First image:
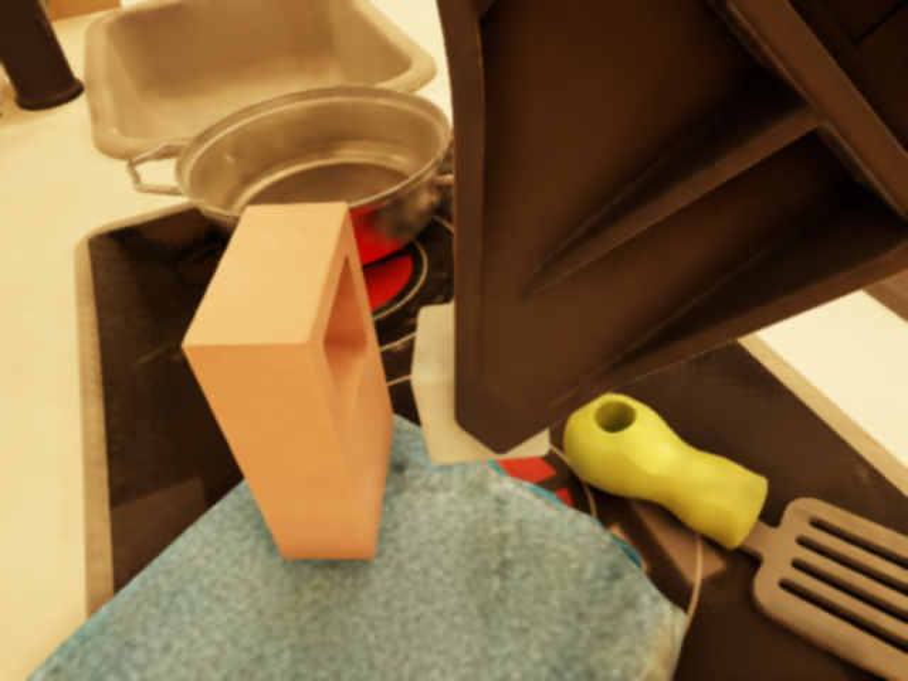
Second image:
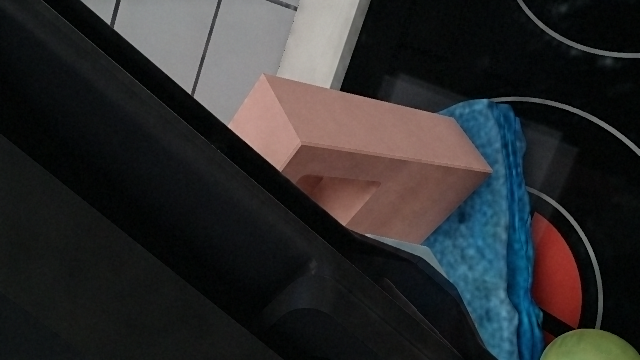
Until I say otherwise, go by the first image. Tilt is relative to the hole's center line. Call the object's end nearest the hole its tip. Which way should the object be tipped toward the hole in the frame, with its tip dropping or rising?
rising

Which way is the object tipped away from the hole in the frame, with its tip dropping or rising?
dropping

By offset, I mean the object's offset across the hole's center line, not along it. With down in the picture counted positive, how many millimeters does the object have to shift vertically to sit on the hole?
-8.5 mm

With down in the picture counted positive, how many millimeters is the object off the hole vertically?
8.5 mm

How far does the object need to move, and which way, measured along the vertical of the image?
8.5 mm toward the top

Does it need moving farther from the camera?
No.

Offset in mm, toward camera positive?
-5.6 mm
